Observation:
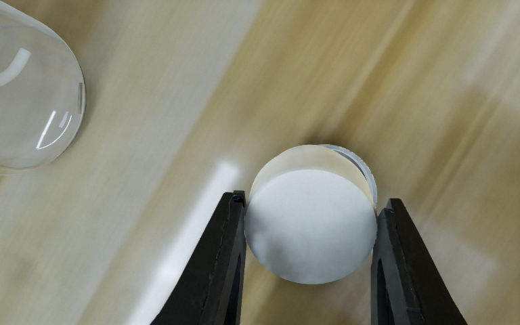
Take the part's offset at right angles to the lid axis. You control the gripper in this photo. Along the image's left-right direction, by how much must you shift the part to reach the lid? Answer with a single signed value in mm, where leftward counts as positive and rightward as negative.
-5.1 mm
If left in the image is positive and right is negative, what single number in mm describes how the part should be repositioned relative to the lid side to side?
-5.1 mm
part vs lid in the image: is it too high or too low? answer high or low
high
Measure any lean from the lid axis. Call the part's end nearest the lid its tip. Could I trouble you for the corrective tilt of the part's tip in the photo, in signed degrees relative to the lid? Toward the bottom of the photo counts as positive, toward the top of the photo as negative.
+20°
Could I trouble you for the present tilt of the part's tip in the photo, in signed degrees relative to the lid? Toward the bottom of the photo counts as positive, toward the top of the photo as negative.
-20°
